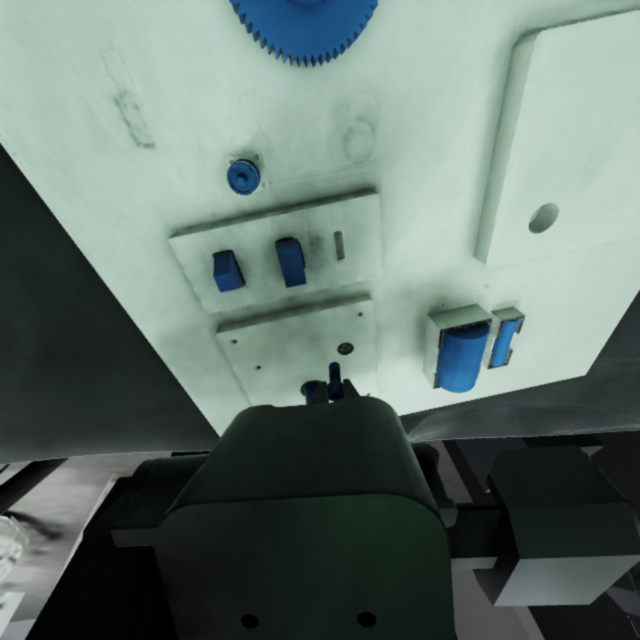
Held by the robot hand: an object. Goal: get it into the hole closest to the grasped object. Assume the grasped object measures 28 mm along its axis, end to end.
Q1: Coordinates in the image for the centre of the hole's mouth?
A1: (345, 348)

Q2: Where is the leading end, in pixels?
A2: (334, 365)

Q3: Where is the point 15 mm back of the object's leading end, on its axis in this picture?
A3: (335, 381)

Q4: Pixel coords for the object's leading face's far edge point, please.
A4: (335, 369)

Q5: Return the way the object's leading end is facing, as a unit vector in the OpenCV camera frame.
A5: [0.00, -0.58, 0.81]

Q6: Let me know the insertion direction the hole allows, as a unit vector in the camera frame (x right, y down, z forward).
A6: [-0.13, -0.57, 0.81]

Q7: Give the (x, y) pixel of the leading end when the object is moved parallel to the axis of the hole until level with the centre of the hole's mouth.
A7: (332, 355)

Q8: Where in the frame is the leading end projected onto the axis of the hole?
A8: (348, 358)

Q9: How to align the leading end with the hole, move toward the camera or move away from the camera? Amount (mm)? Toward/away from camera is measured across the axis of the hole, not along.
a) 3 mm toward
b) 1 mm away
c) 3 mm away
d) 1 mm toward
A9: a

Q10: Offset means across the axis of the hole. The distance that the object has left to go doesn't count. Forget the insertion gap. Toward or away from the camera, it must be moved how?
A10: Toward the camera

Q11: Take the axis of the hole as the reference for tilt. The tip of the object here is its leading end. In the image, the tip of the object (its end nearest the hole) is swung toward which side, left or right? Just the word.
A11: right
